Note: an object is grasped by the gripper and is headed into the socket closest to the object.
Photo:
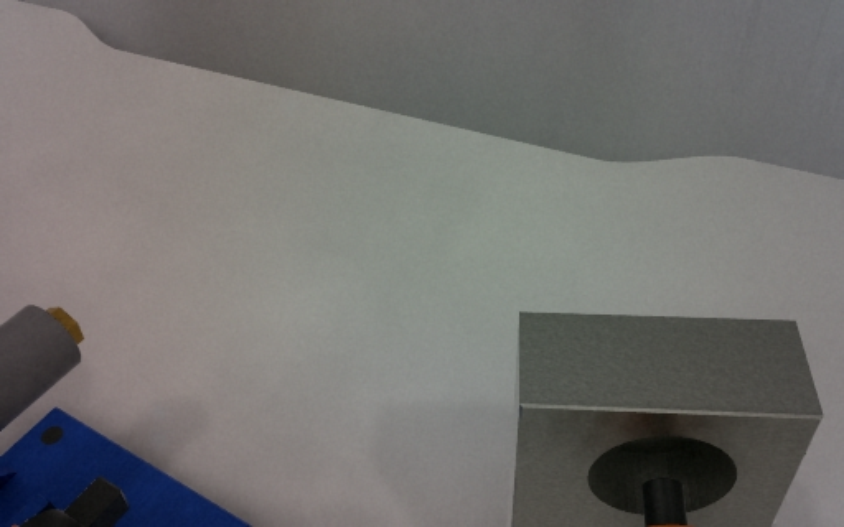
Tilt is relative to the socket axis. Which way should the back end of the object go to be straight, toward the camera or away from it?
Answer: Toward the camera, by 12°.

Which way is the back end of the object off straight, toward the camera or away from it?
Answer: Away from the camera, by 12°.

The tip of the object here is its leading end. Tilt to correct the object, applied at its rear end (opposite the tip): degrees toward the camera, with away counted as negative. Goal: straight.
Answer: 12°
